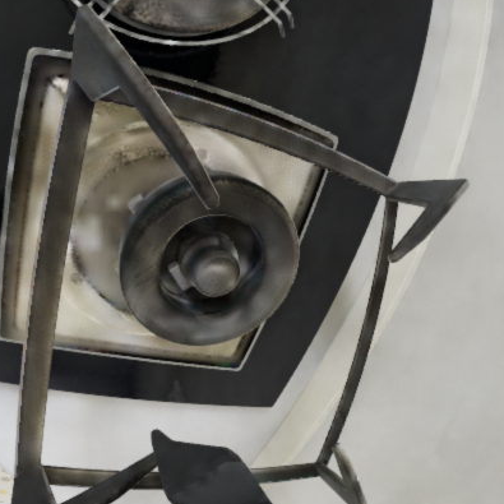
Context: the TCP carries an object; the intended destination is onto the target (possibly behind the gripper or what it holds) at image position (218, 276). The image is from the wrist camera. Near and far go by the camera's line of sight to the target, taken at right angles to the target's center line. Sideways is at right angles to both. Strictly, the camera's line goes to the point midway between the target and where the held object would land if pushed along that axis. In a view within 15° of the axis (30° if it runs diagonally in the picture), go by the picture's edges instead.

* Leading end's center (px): (240, 321)
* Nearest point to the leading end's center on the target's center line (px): (242, 316)
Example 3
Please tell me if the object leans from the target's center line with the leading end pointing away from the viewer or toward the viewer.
Away
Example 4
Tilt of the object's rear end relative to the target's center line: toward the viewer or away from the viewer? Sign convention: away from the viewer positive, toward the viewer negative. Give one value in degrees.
-13
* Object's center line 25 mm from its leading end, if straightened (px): (256, 350)
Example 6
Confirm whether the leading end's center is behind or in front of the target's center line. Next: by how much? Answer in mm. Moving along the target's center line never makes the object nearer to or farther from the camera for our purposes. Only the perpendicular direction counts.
2.7 mm behind
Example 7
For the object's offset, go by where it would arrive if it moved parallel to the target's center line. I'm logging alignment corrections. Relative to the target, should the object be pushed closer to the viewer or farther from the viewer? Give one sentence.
It should be pushed closer to the viewer.
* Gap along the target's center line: 45.9 mm
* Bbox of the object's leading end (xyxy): [14, 68, 399, 480]
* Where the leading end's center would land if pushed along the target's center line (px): (217, 281)
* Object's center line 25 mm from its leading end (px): (263, 334)
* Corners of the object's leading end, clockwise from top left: (71, 68), (399, 183), (322, 475), (14, 480)
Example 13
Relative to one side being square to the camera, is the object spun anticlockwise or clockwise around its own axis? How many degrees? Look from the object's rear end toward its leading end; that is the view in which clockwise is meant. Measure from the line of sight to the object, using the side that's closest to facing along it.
18° anticlockwise
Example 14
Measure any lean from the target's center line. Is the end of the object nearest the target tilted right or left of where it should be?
left
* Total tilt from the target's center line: 21°
